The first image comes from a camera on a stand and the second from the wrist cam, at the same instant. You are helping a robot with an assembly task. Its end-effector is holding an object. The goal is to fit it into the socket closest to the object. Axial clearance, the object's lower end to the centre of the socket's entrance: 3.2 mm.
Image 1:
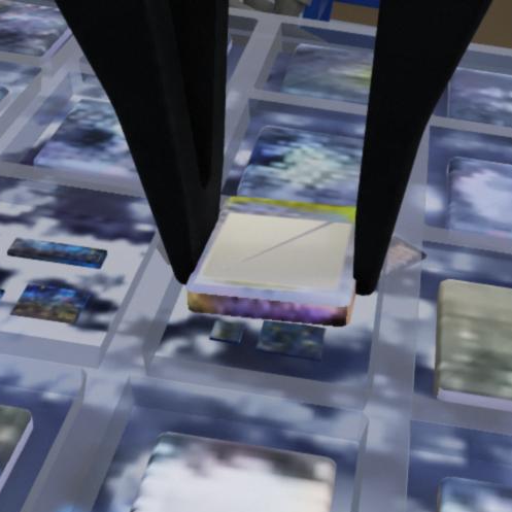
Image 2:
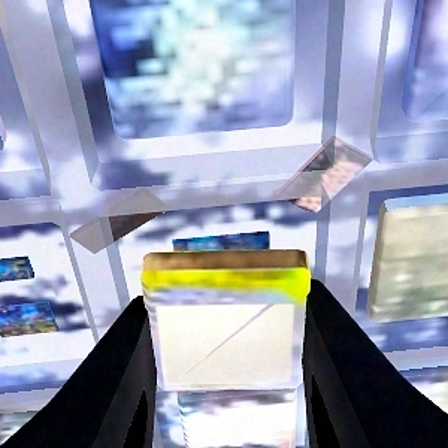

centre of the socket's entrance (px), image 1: [277, 287]
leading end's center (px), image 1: [283, 270]
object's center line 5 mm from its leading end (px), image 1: [283, 245]
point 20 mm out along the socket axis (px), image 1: [287, 183]
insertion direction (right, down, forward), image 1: [-0.10, 0.76, 0.65]
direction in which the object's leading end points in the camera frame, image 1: [-0.02, 0.78, 0.62]
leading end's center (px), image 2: [227, 310]
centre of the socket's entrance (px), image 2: [223, 297]
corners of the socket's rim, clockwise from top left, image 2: [97, 217], [331, 194], [319, 359], [137, 379]
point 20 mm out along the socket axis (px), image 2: [233, 410]
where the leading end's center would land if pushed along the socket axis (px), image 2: [226, 295]
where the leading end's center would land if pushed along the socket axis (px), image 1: [281, 286]
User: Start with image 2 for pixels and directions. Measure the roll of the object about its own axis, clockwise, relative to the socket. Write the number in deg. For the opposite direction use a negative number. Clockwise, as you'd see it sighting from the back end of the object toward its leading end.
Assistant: 1.3
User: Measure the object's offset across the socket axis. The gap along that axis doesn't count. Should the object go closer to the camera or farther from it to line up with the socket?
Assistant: Farther
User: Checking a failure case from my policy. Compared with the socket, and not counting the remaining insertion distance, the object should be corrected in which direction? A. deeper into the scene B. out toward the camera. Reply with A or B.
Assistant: A
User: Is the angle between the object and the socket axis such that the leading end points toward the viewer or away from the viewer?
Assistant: away
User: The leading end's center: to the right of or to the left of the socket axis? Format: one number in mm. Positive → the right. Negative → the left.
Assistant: 1
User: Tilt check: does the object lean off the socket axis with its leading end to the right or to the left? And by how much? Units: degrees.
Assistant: right, 4.6 degrees
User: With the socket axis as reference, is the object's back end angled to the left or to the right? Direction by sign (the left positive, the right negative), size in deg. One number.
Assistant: 4.6
